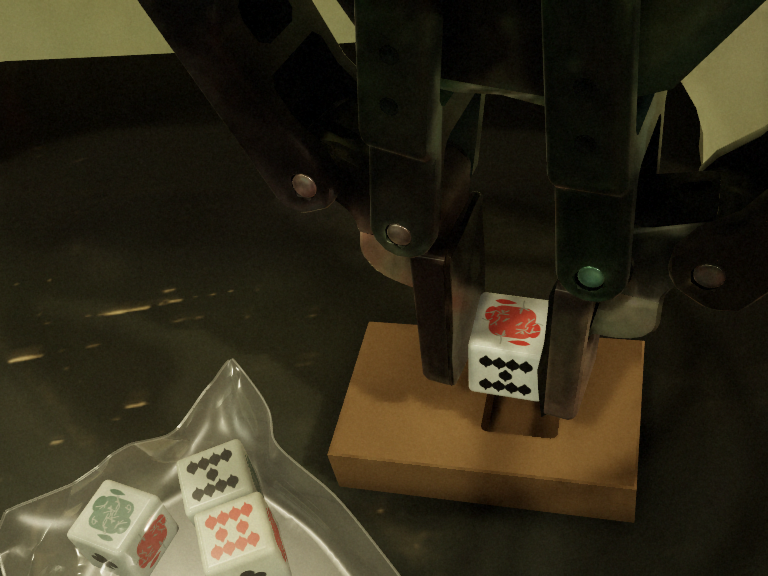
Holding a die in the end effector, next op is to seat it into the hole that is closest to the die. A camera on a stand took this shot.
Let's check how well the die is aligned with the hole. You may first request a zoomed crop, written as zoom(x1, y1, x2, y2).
zoom(450, 310, 670, 530)
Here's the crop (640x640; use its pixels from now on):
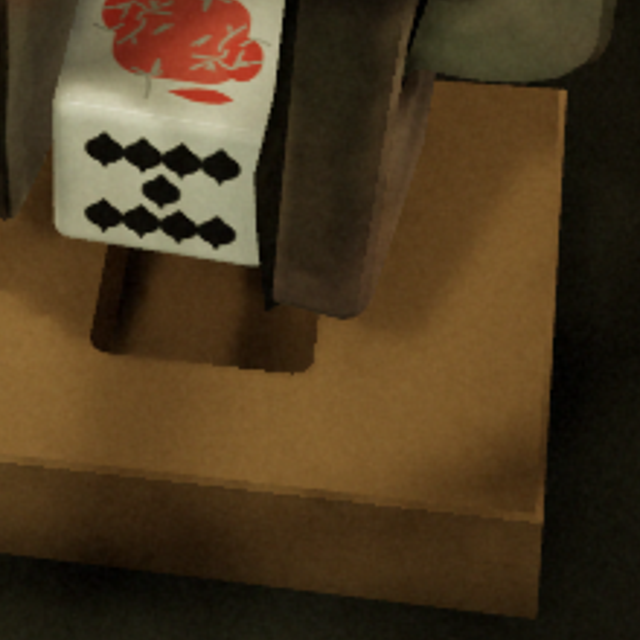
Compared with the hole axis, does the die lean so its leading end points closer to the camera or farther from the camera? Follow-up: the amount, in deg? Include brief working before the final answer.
If it were straight, the die would be seen about 38° from end-on
It's seen about 39° from end-on
Its top leans 39 - 38 = 1° farther from the camera, so its leading end points closer to the camera
=> 1° closer
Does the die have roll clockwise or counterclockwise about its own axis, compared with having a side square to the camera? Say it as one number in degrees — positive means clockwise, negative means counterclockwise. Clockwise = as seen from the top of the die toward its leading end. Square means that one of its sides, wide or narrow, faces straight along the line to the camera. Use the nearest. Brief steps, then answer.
Across its leading end, its midline runs from [71, 159] to [282, 189]
Square to the camera, that would run from [69, 170] to [283, 177]
So it's rolled about 8° clockwise
=> 8
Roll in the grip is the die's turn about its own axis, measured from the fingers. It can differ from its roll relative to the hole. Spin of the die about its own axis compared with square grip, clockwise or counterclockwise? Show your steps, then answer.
Across its leading end, its midline runs from [71, 159] to [282, 189]
Square in the fingers, that would run from [75, 145] to [278, 203]
So it's rolled about 10° counterclockwise
=> Counterclockwise
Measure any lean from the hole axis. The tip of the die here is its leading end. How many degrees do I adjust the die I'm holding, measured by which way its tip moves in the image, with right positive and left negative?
5°
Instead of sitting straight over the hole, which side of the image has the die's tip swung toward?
Left
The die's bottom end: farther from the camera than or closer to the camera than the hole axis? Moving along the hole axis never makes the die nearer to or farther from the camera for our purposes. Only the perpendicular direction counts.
Closer
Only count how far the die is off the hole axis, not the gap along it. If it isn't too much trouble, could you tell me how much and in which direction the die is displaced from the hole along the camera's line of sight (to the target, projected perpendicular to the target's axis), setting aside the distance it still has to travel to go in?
1.6 mm toward the camera
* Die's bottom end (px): [175, 174]
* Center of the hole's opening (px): [212, 271]
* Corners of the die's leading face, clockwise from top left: [90, 79], [296, 107], [267, 276], [50, 243]
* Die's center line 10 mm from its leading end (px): [177, 87]
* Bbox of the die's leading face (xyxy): [50, 79, 296, 276]
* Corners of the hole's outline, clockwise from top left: [120, 175], [334, 192], [311, 375], [87, 352]
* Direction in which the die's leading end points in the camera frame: [0.09, 0.69, 0.72]
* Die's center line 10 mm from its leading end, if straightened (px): [166, 89]
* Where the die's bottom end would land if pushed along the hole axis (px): [188, 290]
